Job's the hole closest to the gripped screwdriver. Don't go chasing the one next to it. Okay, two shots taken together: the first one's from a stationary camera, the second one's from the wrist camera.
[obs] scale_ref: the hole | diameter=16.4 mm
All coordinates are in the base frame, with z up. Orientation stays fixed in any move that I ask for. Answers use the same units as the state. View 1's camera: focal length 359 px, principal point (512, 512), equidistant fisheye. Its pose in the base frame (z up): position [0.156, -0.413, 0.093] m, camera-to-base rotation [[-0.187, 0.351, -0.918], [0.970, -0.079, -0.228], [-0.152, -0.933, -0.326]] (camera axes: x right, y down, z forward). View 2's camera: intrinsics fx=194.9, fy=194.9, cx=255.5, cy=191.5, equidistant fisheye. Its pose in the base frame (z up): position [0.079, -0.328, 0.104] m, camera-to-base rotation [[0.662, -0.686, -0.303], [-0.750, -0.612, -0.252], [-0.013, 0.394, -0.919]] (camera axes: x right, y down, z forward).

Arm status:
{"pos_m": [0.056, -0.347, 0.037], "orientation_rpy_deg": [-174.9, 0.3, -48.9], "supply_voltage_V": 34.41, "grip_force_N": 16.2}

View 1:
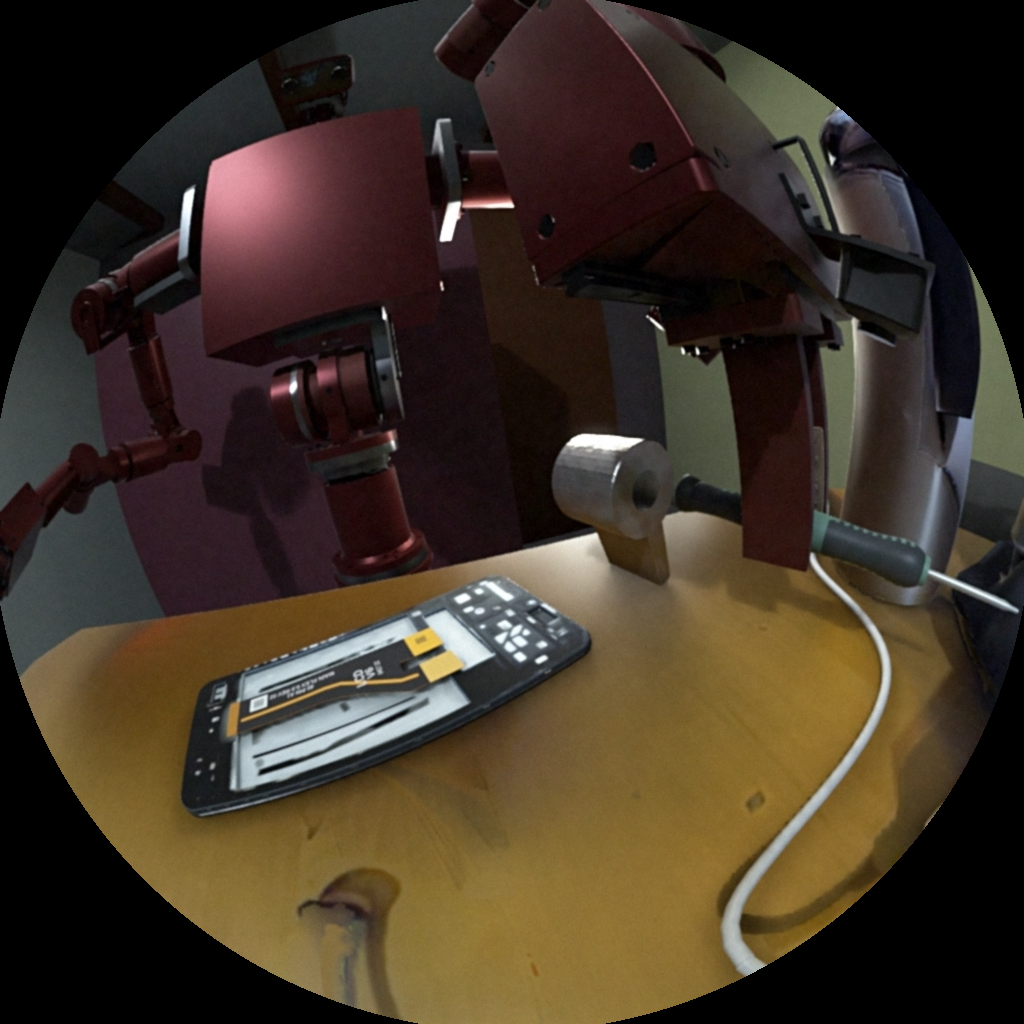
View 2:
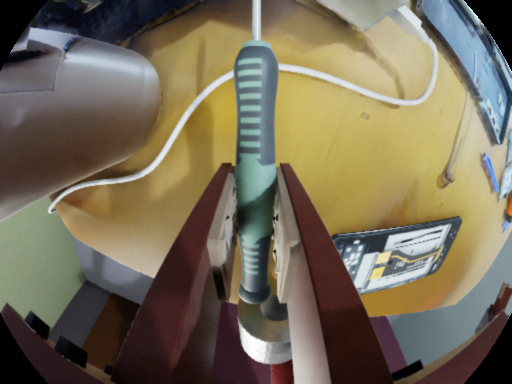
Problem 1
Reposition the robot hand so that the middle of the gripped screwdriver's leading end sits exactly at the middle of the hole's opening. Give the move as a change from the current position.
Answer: [0.000, -0.014, 0.002]
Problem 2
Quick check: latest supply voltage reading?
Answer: 34.41 V
